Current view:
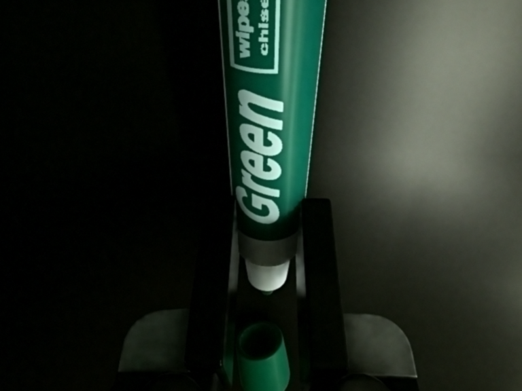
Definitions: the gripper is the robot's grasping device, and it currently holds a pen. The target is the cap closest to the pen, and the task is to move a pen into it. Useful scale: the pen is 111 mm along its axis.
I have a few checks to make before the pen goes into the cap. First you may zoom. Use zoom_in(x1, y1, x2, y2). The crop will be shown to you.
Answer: zoom_in(130, 111, 410, 391)
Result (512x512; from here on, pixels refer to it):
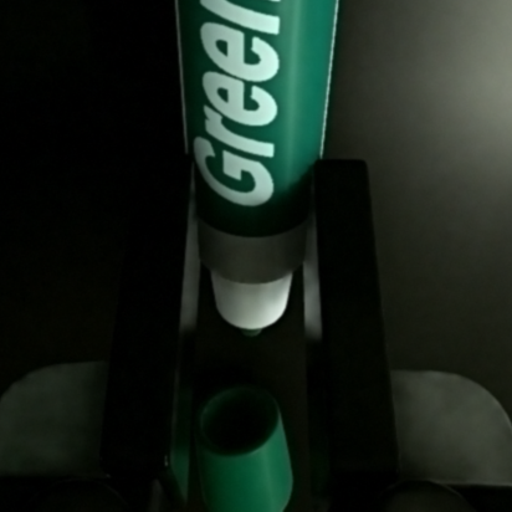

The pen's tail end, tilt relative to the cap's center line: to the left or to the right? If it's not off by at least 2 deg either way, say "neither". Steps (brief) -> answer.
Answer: Leading end at x=250, y=328
50 mm back along its center line: x=254, y=69
If it were straight, that would be at x=190, y=53
The difference has a component of 55.5 px to the right
At about 8.18 px/mm, that's 55.5 / 8.18 = 6.8 mm
Its tail end leans asin(6.8 / 50) = 8° that way, so its leading end points to the left
Final answer: right

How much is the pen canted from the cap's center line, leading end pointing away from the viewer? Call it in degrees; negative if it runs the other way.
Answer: 8

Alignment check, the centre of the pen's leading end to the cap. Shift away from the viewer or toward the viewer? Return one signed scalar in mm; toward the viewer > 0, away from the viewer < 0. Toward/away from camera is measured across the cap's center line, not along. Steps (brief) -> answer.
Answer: Leading end at x=250, y=328, cap at x=236, y=417
Gap along the axis ≈ 25.1 mm
Pushed straight in, it lands at x=271, y=423
Its miss has a component of 14.7 px toward the viewer
Scale that way ≈ 4.64 px/mm
Offset = 14.7 / 4.64 = 3.2 mm
Final answer: -3.2

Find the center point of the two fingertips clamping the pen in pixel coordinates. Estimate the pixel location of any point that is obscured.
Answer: x=252, y=194

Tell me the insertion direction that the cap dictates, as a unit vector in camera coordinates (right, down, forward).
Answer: [0.16, 0.82, 0.54]

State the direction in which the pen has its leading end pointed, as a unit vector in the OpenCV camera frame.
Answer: [0.00, 0.77, 0.64]

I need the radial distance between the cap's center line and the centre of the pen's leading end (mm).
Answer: 6.8
